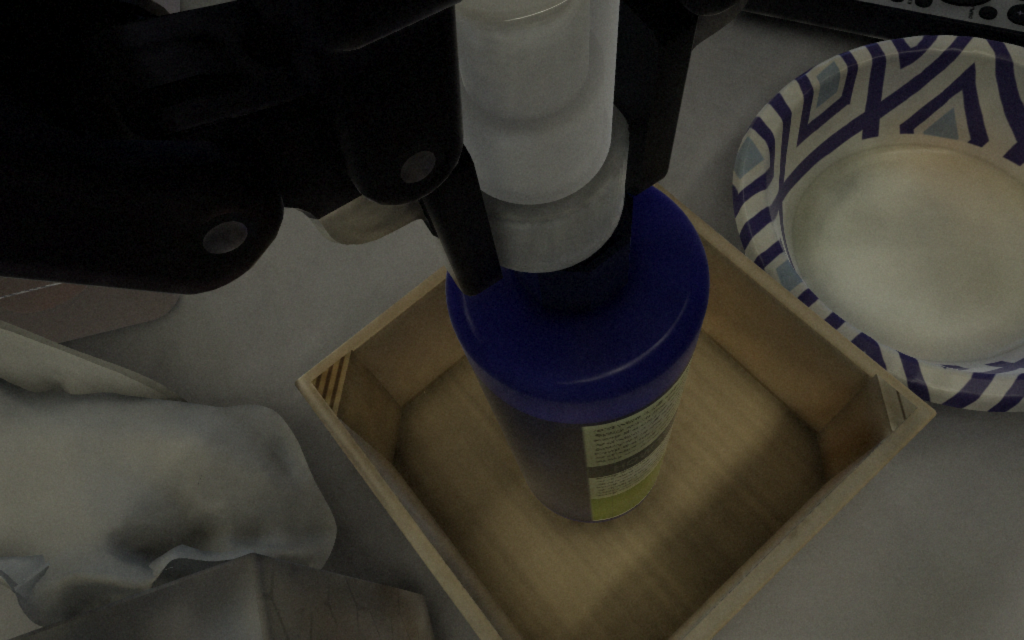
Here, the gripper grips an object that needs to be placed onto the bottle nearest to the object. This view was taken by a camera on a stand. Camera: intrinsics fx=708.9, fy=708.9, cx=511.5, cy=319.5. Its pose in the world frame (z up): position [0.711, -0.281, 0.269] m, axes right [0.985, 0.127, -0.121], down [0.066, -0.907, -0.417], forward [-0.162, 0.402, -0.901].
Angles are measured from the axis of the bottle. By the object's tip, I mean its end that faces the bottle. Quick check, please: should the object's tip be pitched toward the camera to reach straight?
Yes
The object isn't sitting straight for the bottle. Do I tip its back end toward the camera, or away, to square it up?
Away
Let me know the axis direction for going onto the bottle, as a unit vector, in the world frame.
[0.00, 0.00, -1.00]
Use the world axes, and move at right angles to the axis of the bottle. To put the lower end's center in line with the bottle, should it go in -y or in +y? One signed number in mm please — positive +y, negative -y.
-2
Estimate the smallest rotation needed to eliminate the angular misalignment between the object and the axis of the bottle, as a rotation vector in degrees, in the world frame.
[-5, -2, 0]
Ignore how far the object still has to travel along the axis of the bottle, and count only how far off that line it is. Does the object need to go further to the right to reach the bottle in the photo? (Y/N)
Y
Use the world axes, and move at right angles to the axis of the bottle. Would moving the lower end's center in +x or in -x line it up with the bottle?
+x
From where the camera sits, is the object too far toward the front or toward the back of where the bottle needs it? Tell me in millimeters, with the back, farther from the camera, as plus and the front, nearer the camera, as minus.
+3 mm
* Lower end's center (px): (538, 195)
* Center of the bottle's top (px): (569, 217)
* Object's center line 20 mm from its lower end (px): (530, 123)
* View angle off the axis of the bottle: 33.0°
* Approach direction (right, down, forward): [0.12, 0.42, 0.90]
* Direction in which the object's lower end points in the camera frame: [0.09, 0.33, 0.94]
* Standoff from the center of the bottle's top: 3 mm
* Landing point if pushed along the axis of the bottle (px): (540, 207)
